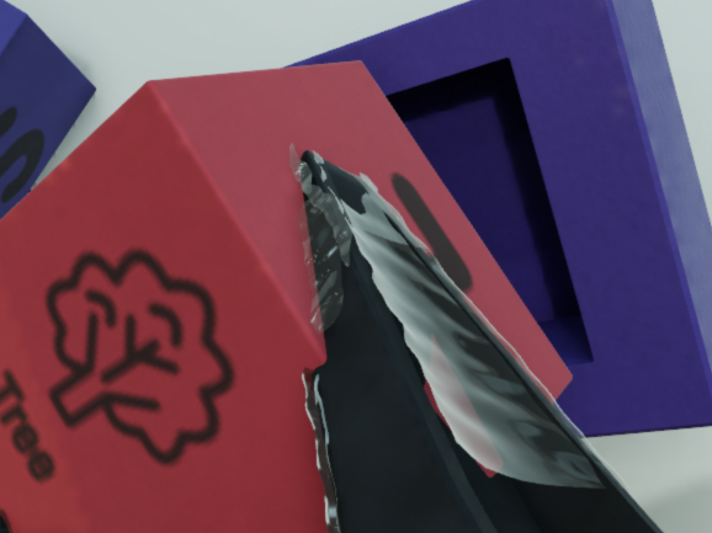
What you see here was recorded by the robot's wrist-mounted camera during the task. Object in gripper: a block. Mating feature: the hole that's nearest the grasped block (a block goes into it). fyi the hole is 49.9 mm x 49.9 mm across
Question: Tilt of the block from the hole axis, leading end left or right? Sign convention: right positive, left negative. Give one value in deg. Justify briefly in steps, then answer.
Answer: Leading end at [325, 305]
30 mm back along its center line: [216, 364]
If it were straight, that would be at [220, 378]
The difference has a component of 4.5 px left
At about 7.52 px/mm, that's 4.5 / 7.52 = 0.6 mm
Its rear end leans asin(0.6 / 30) = 1° that way, so its leading end points right
=> 1

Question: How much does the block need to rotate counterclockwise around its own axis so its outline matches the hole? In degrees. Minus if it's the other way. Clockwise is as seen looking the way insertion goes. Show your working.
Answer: Across its leading end, its midline runs from [234, 162] to [421, 455]
Matched to the hole, that would run from [279, 138] to [370, 469]
So it's rolled about 19° counterclockwise
=> -19

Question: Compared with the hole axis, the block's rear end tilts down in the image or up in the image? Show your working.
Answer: Leading end at [325, 305]
30 mm back along its center line: [216, 364]
If it were straight, that would be at [220, 378]
The difference has a component of 12.7 px up in the image
At about 7.77 px/mm, that's 12.7 / 7.77 = 1.6 mm
Its rear end leans asin(1.6 / 30) = 3° that way, so its leading end points down in the image
=> Up

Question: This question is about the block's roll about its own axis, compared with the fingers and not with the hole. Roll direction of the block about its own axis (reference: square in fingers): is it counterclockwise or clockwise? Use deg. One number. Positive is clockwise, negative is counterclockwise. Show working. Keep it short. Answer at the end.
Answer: Across its leading end, its midline runs from [234, 162] to [421, 455]
Square in the fingers, that would run from [245, 153] to [407, 461]
So it's rolled about 5° counterclockwise
=> -5
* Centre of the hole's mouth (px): [405, 244]
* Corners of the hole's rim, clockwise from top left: [240, 141], [509, 56], [594, 362], [320, 398]
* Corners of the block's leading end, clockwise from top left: [128, 248], [361, 58], [575, 377], [294, 519]
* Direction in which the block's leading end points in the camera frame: [0.54, -0.20, 0.82]
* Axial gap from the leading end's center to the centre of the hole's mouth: 33.9 mm
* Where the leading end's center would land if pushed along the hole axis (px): [408, 247]
